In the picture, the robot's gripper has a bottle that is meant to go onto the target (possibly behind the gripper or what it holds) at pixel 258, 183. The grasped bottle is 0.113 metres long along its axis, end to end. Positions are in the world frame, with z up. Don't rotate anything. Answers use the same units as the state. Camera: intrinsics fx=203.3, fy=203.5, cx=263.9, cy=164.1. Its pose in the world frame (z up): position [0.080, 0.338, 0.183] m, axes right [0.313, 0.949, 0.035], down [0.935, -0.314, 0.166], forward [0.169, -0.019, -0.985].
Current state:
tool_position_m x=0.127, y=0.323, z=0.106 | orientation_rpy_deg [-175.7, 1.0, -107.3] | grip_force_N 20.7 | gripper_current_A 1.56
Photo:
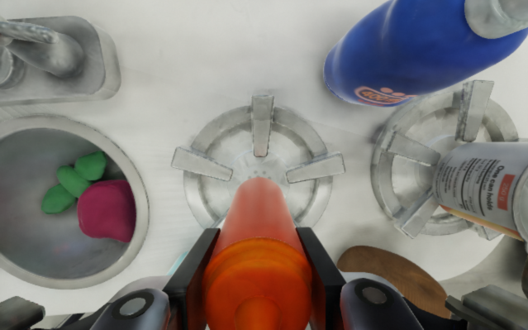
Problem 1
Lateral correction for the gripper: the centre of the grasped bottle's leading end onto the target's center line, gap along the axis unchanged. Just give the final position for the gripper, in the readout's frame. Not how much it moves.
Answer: x=0.122, y=0.325, z=0.106
